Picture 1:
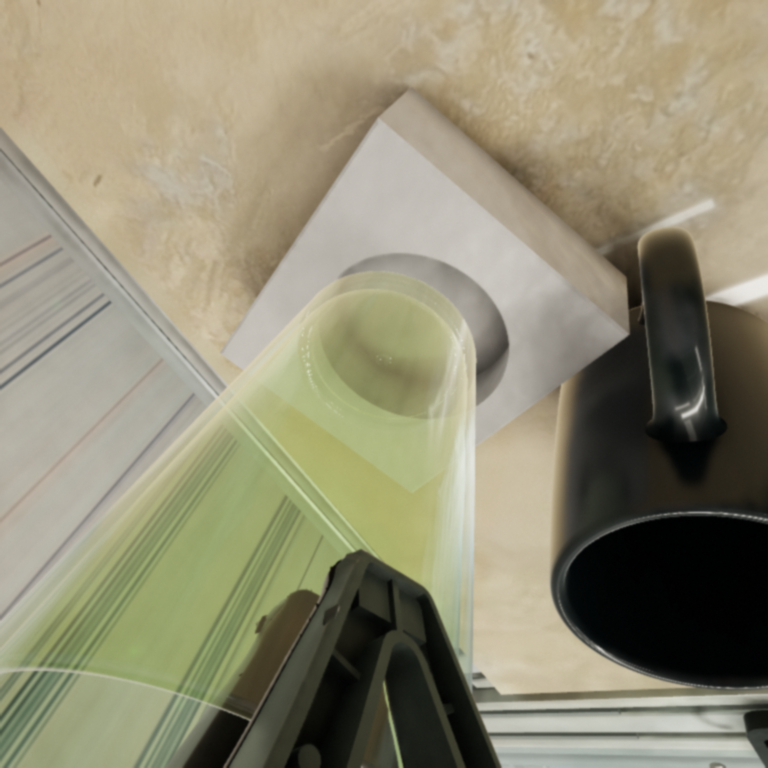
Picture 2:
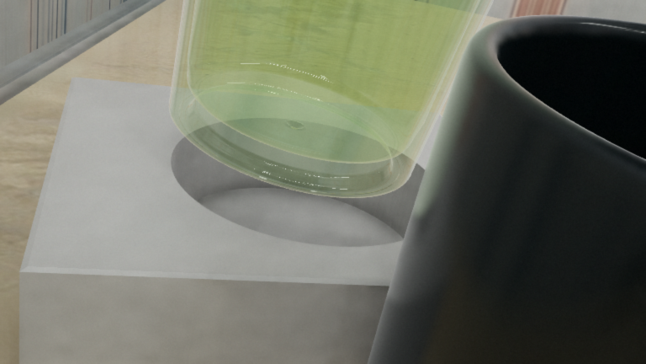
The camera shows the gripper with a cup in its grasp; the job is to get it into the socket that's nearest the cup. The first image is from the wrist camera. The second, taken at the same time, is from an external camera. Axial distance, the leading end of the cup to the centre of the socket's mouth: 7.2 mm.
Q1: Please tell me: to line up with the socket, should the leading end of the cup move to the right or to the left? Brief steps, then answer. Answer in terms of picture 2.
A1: Leading end at x=291, y=136, socket at x=309, y=173
Gap along the axis ≈ 7.2 mm
Pushed straight in, it lands at x=287, y=162
Its miss has a component of 23.5 px to the left
Scale that way ≈ 4.04 px/mm
Offset = 23.5 / 4.04 = 5.8 mm
So: Right
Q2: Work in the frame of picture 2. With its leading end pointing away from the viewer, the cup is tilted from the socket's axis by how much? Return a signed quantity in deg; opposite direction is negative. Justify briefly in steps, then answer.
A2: If it were straight, the cup would be seen about 67° from end-on
It's seen about 68° from end-on
Its rear end leans 68 - 67 = 1° away from the viewer, so its leading end points toward the viewer
So: -1
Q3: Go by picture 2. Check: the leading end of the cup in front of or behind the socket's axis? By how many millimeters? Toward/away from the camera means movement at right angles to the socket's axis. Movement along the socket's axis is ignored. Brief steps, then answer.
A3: Picture 2: leading end at x=291, y=136, socket at x=309, y=173
Picture 1: leading end at x=385, y=354, socket at x=410, y=343
Let g be the gap along the axis, d the offset away from picture 2's camera, and s the offset to the right in picture 2
s ≈ -5.8 mm
In picture 2 it looks 8.0 mm out along the axis: 0.9 g + 0.43 d + 0.01 s = 8.0
In picture 1 it looks -6.1 mm across the axis (right is positive): -0.86 d + 0.51 s = -6.1
Solving: g = 7.2 mm, d = 3.7 mm
So: 3.7 mm behind
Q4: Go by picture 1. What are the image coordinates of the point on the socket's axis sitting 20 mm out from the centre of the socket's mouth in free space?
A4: x=394, y=377
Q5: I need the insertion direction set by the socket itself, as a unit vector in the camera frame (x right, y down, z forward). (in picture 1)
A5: [0.28, -0.59, 0.76]
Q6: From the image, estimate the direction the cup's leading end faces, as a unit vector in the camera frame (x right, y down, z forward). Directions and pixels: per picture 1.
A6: [0.21, -0.54, 0.82]
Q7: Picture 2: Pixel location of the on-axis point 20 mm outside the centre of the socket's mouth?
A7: x=323, y=97
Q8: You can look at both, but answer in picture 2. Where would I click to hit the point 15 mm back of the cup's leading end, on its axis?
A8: x=308, y=80
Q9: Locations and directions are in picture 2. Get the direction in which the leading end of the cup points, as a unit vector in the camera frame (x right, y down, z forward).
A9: [-0.28, 0.87, 0.41]
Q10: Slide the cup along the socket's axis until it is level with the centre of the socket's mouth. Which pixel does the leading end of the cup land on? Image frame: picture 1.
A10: x=391, y=343
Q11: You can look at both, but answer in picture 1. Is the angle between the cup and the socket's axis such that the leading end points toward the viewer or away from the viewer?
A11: Away
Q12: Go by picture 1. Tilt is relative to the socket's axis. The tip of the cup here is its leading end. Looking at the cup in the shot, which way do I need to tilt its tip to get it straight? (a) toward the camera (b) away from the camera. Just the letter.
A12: a
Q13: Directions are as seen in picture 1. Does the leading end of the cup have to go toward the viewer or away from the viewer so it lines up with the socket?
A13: Toward
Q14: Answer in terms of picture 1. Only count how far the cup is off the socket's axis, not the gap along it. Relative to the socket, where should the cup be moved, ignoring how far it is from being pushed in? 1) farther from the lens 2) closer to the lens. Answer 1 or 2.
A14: 2
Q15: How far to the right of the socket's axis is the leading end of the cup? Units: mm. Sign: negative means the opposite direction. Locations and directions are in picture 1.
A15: -6.0
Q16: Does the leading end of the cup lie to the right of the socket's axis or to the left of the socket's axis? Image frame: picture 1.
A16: Left
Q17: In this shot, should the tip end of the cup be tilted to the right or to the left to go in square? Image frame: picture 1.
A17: It should be tilted to the right.
